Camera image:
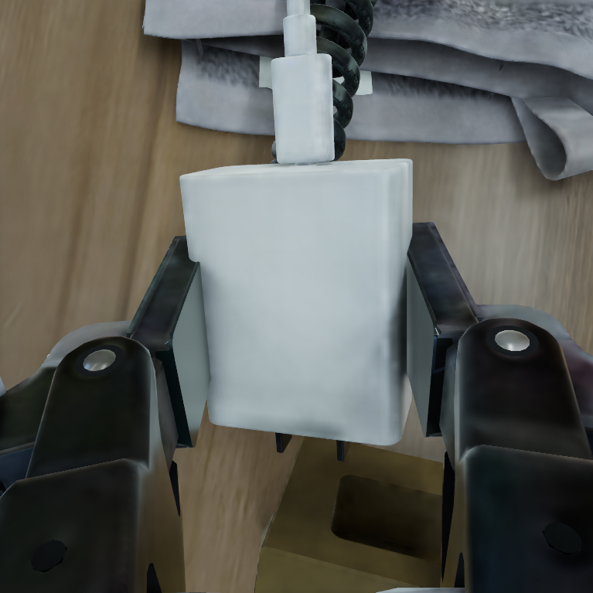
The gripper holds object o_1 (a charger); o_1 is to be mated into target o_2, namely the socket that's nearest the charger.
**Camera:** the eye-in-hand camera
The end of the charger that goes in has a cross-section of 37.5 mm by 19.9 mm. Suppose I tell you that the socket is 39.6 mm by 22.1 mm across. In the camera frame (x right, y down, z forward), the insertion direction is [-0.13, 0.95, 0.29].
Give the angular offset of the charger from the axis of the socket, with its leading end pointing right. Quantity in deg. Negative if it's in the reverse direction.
11

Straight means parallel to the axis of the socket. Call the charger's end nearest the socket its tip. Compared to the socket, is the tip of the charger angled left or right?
Right.

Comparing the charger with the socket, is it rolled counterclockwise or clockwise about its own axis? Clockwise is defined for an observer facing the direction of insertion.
clockwise

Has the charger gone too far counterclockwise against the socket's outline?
No

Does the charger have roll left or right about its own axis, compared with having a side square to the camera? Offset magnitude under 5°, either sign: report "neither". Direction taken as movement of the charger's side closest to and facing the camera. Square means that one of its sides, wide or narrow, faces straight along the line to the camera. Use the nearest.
left

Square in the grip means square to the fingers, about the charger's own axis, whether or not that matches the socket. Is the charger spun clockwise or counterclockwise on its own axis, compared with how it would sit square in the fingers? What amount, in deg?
17° clockwise

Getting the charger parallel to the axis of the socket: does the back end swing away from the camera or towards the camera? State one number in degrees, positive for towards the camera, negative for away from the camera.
-3

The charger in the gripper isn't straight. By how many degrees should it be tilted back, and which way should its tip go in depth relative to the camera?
3°, tip toward the camera

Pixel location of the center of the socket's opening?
(427, 523)

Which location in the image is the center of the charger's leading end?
(313, 449)

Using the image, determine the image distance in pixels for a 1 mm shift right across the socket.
5.0

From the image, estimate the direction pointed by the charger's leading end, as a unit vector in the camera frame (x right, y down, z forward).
[0.06, 0.95, 0.29]

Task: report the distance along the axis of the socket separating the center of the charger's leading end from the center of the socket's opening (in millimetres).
14

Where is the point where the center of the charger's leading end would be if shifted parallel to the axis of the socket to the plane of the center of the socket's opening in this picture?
(304, 507)

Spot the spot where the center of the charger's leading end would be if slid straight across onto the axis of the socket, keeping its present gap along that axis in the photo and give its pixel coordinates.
(440, 465)
